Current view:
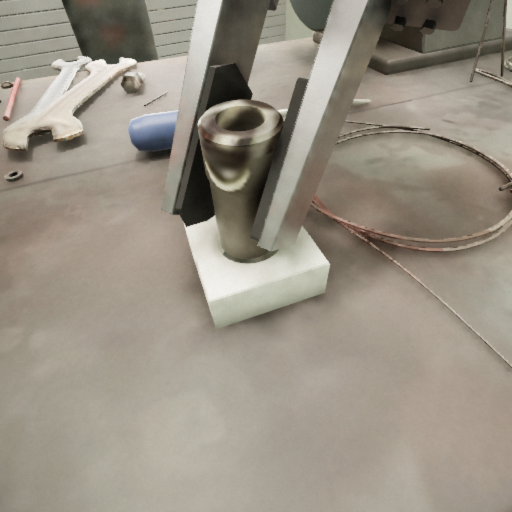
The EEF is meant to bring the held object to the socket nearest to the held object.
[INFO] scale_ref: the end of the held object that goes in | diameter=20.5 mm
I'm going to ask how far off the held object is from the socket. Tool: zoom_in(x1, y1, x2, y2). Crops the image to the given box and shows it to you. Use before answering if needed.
zoom_in(130, 70, 380, 320)
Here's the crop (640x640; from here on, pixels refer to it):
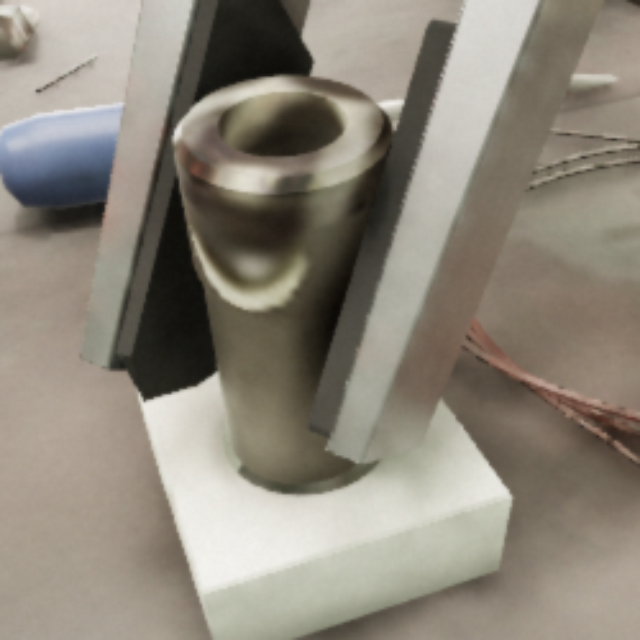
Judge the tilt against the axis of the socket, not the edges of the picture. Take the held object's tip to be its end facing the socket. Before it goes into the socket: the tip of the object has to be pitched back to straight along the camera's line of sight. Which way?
Toward the lens
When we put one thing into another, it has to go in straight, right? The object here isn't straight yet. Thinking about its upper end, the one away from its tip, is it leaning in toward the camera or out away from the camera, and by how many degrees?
In toward the camera, 4 degrees.
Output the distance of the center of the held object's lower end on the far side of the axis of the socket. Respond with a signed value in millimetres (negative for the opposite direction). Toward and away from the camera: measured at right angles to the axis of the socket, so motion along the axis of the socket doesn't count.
0
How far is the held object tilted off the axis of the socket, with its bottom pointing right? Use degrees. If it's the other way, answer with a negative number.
0
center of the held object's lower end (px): (301, 427)
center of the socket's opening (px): (305, 434)
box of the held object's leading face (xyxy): [229, 376, 374, 484]
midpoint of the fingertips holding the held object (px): (261, 398)
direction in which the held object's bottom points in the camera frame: [0.03, 0.63, 0.78]
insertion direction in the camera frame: [0.04, 0.69, 0.73]
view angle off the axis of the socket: 47°
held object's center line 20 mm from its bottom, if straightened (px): (291, 307)
